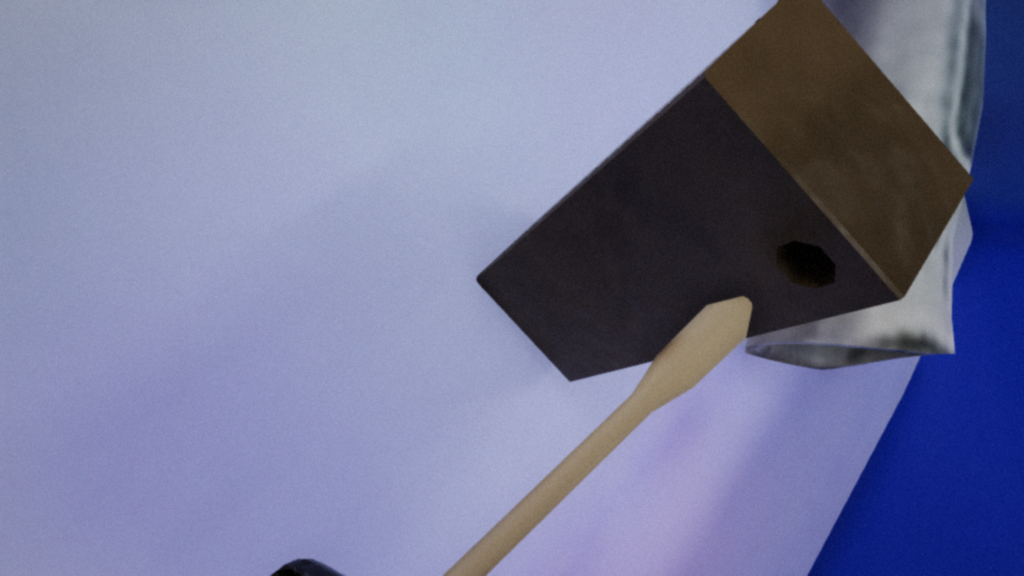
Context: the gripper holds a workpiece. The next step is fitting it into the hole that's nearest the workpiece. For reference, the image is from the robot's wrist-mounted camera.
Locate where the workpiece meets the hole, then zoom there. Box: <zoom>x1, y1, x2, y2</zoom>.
<zoom>510, 150, 930, 570</zoom>
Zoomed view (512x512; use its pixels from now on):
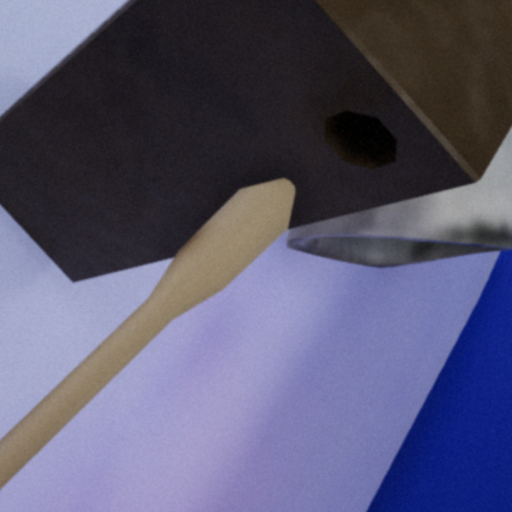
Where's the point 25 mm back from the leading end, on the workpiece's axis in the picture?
(74, 392)
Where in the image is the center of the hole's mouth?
(359, 140)
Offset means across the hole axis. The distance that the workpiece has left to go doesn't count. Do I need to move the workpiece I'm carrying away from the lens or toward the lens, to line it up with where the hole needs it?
I need to move it toward the lens.
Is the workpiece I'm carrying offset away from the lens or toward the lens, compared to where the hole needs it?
It's offset away from the lens.
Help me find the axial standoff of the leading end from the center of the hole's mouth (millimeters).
3 mm
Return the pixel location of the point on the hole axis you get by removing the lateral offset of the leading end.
(340, 167)
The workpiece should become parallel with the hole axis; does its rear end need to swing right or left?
right
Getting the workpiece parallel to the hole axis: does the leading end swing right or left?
left
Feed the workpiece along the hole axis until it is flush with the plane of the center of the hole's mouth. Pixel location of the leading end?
(306, 160)
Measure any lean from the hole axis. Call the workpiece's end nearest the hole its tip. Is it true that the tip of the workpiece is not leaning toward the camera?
No
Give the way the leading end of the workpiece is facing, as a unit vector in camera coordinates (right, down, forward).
[0.74, -0.61, 0.28]
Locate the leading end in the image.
(287, 185)
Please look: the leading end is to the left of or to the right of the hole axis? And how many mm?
left, 2 mm
